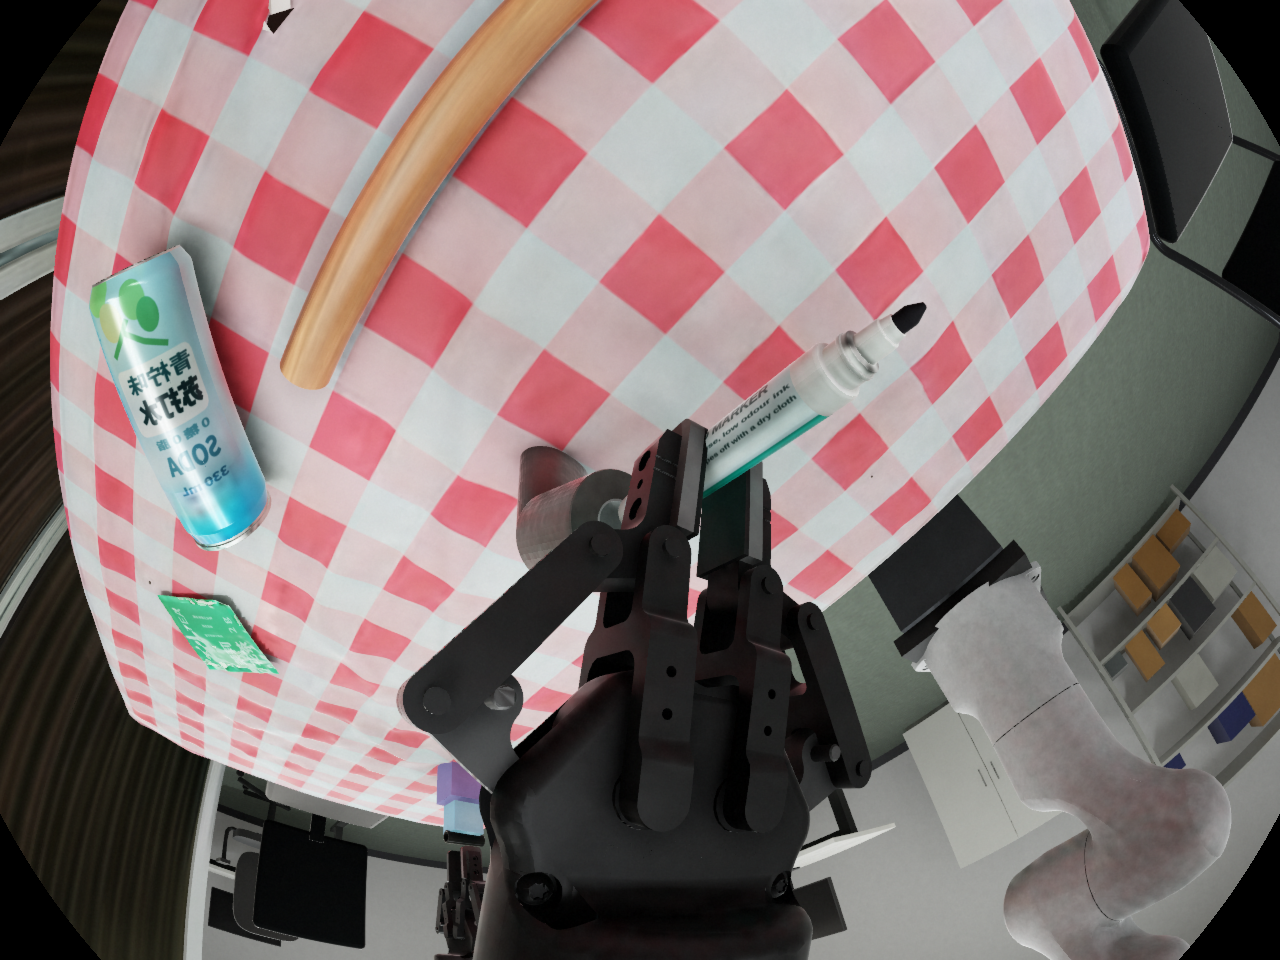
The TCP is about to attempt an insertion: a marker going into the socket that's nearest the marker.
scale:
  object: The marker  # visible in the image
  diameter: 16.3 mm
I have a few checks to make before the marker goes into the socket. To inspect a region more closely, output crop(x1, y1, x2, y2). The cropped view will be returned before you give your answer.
crop(560, 400, 780, 620)
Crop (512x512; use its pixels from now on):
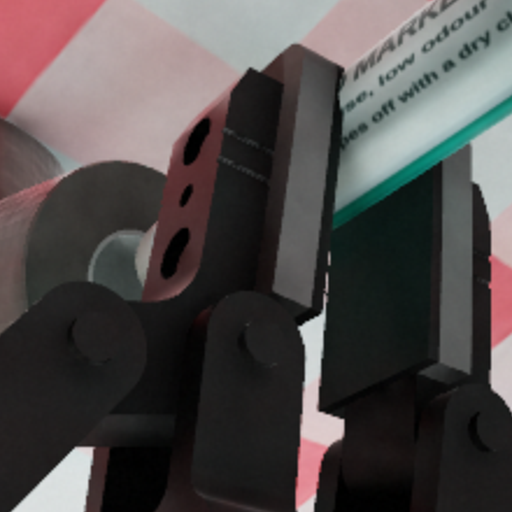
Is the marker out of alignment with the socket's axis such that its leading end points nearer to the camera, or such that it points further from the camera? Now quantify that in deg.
further, 4.8°
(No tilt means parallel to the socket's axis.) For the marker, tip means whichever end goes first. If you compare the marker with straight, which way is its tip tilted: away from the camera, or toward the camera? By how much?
Away from the camera, 4.8 degrees
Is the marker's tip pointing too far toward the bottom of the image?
Yes
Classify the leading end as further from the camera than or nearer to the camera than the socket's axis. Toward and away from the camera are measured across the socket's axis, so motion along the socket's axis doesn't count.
further
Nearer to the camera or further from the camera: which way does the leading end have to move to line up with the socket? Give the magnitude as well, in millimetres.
nearer, 4 mm
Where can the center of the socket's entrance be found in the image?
[135, 286]
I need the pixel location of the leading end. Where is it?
[174, 270]
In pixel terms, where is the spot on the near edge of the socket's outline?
[94, 297]
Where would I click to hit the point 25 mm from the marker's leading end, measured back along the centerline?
[258, 210]
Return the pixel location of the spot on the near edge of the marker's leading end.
[136, 281]
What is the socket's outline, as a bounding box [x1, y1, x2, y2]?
[92, 234, 177, 339]
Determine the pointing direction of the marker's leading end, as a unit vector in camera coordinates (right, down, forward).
[-0.49, 0.40, 0.77]
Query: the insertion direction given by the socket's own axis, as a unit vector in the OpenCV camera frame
[-0.62, 0.21, 0.75]
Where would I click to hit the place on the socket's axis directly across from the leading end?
[159, 281]
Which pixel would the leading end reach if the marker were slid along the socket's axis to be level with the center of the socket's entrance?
[151, 276]
